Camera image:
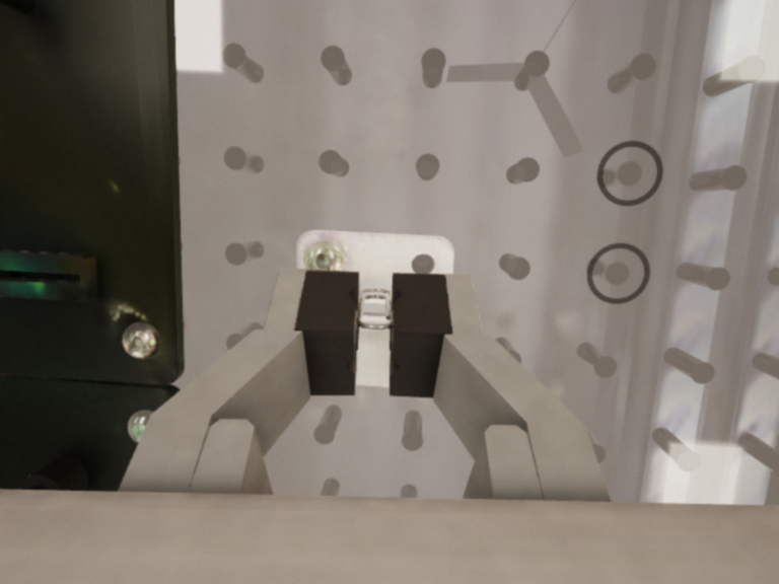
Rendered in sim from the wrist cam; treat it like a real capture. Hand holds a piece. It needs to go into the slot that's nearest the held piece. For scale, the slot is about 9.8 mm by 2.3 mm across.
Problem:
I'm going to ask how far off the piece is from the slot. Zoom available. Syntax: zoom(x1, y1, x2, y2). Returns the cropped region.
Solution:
zoom(300, 220, 430, 350)
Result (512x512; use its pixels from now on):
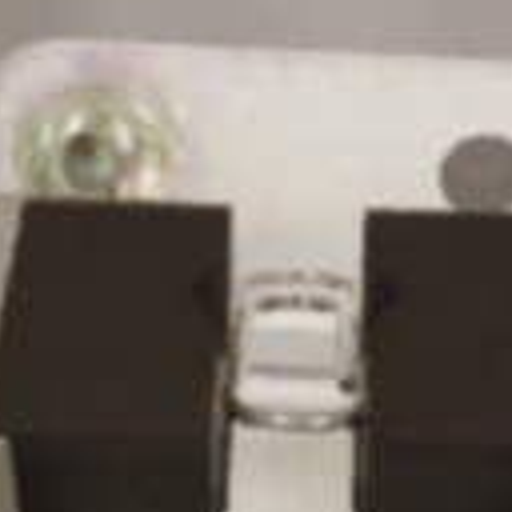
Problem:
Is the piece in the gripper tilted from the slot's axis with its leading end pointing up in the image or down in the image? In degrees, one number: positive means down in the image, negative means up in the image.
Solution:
-1
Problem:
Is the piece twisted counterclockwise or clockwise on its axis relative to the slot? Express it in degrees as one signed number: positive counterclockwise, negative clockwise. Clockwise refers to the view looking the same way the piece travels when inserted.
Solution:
1
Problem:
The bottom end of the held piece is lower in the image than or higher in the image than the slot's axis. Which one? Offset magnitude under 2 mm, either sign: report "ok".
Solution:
Higher
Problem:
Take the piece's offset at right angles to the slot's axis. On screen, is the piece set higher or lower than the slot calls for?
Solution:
higher
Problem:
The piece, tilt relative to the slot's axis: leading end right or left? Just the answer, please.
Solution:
Left
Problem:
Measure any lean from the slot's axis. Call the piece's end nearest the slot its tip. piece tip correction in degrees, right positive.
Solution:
5
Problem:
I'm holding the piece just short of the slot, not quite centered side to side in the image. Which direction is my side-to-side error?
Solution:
Rightward.
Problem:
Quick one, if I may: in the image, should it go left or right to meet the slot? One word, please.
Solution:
left
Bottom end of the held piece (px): (297, 276)
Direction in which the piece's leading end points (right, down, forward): [-0.02, -0.18, 0.98]
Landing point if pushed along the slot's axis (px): (302, 268)
